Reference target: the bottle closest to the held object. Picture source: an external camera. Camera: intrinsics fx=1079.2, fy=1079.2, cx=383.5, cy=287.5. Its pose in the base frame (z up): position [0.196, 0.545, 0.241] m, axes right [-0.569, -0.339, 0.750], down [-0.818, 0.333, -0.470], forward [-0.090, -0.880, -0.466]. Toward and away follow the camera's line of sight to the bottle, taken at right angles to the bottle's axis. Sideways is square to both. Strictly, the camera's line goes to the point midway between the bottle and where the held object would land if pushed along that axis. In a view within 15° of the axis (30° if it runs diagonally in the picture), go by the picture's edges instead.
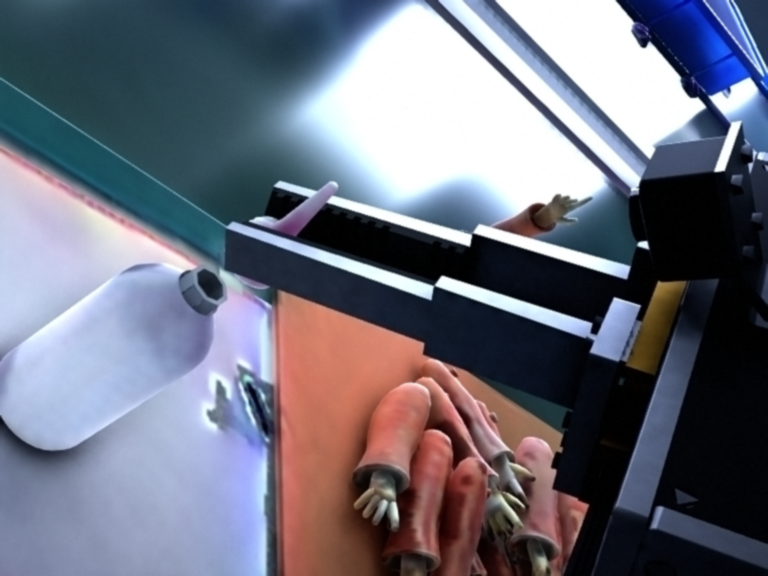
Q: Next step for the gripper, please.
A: Swing the held object's back end 6.9° down in the image, pivoting on its leading end. Move the held object 1 mm up in the image and 1 mm closer to the camera. Then guide it straight on.
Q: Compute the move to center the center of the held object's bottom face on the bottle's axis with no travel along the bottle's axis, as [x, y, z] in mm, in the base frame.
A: [1.4, 1.2, 0.0]
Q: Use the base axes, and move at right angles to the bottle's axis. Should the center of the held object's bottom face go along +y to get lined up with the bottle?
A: Yes
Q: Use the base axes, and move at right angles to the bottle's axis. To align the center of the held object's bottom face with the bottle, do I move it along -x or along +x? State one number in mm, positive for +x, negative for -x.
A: 1
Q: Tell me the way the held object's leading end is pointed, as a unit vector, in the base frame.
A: [-0.12, -0.03, -0.99]
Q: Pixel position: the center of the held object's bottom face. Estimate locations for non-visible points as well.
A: (249,264)
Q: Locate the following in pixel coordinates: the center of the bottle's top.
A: (210,284)
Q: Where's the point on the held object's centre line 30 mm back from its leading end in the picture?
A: (321,196)
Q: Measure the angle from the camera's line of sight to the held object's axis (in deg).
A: 55.5°
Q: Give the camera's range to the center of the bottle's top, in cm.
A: 29.5 cm
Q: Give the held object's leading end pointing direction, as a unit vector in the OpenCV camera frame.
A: [-0.67, 0.55, 0.50]
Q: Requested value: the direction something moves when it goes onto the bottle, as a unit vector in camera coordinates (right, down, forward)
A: [-0.75, 0.47, 0.47]
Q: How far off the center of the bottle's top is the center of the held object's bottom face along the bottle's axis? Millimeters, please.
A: 13 mm
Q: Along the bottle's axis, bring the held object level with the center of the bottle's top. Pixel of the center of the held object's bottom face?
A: (215,287)
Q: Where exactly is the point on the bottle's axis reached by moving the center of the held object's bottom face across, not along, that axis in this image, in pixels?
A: (244,261)
